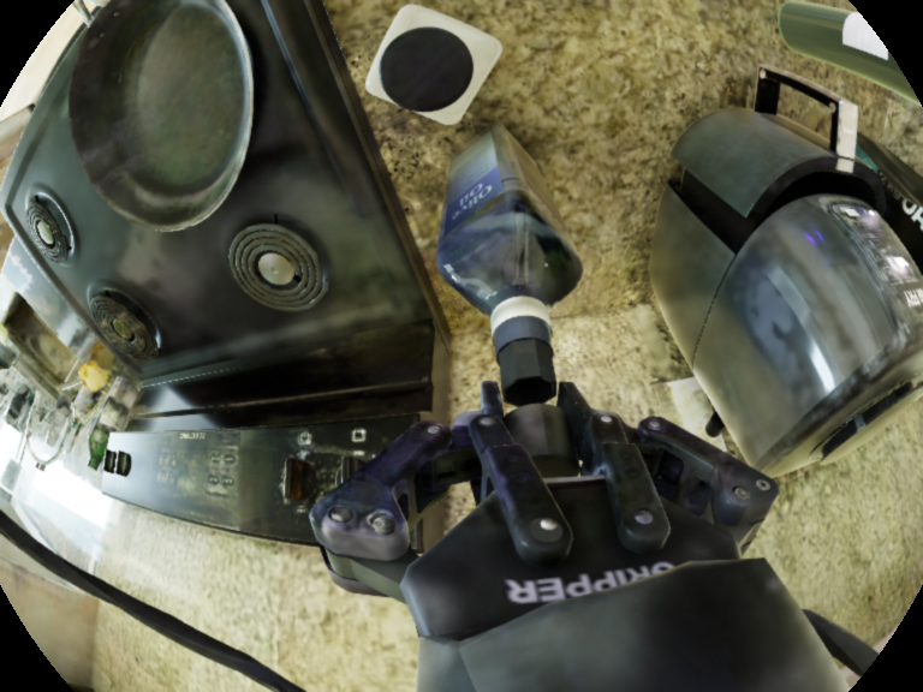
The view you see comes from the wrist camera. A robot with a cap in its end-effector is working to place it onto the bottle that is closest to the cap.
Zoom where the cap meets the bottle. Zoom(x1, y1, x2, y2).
zoom(470, 360, 630, 520)
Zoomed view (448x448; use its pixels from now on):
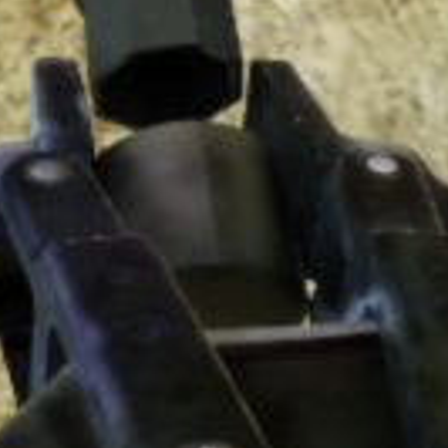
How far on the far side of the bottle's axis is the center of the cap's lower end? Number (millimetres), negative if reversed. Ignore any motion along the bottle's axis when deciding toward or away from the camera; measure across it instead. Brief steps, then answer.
Leading end at [179, 189], bottle at [167, 91]
Gap along the axis ≈ 17.0 mm
Pushed straight on, it lands at [168, 99]
Its miss has a component of 8.1 px away from the camera
Scale that way ≈ 3.34 px/mm
Offset = 8.1 / 3.34 = 2.4 mm
Answer: +2.4
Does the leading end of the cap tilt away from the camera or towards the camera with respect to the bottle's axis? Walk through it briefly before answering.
If it were straight, the cap would be seen about 62° from end-on
It's seen about 52° from end-on
Its back end leans 62 - 52 = 10° towards the camera, so its leading end points away from the camera
Answer: Away
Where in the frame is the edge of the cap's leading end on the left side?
[77, 204]
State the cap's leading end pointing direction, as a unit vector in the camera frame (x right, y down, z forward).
[0.03, -0.61, 0.79]
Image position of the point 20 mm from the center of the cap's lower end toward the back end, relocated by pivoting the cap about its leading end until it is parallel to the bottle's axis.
[192, 309]
